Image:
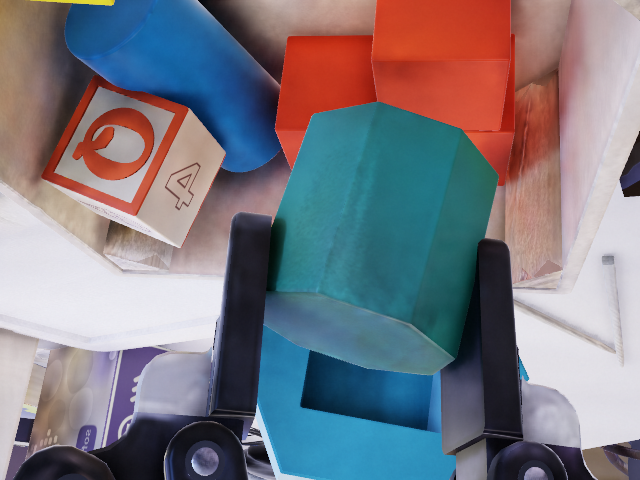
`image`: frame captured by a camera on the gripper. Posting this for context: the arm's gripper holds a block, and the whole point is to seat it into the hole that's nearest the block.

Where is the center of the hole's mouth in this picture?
[380, 350]
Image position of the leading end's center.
[356, 275]
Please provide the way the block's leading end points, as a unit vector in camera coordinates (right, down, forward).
[-0.12, 0.35, 0.93]
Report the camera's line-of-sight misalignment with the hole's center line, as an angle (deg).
15
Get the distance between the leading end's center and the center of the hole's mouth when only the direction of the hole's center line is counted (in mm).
69
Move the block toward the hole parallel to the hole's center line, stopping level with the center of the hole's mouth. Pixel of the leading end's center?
[327, 343]
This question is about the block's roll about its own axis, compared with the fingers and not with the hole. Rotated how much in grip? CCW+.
-14°
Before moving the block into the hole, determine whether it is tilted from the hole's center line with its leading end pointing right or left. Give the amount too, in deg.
2 degrees left
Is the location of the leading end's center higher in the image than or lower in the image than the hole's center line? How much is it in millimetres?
2 mm higher
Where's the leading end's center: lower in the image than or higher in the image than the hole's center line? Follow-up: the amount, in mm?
2 mm higher
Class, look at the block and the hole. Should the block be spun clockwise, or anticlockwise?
anticlockwise
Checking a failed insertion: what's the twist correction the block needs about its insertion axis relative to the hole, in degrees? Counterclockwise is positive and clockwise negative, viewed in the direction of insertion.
7°
